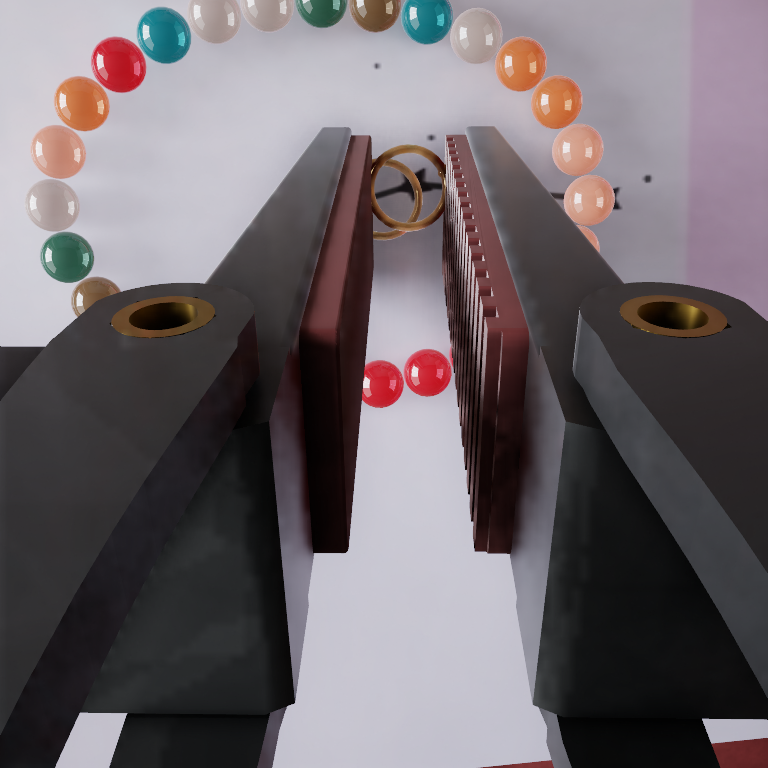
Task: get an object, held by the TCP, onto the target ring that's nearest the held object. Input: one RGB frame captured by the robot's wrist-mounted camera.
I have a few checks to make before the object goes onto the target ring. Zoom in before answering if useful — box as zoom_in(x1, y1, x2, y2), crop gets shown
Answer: zoom_in(280, 70, 520, 310)
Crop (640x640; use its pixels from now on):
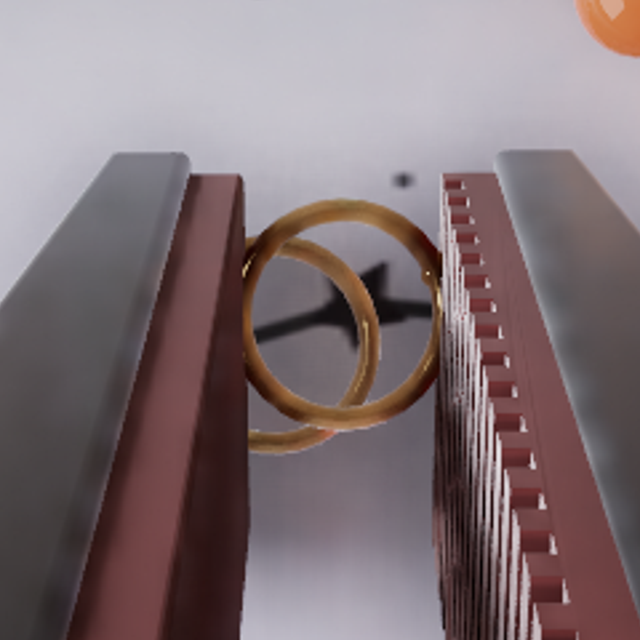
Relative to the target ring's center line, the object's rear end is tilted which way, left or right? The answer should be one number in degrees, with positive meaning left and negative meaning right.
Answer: +5
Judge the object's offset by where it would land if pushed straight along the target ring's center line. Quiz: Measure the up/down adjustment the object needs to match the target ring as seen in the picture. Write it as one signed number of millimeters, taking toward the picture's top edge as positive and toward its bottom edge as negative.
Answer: -1.2 mm
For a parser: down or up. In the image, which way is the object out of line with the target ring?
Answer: up
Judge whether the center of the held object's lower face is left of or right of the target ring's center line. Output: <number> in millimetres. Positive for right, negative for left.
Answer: +4.1
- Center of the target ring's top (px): [270, 338]
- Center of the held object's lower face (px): [348, 312]
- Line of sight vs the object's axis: 1 degree
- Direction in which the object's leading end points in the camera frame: [0.02, -0.24, 0.97]
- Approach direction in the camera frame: [-0.07, -0.19, 0.98]
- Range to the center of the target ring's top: 12.8 cm
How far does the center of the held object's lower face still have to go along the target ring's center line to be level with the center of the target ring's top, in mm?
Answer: Unclear when looking along the axis: probably 0 to 6 mm. A side view would settle it.
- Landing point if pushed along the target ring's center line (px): [340, 316]
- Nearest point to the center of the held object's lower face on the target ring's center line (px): [275, 335]
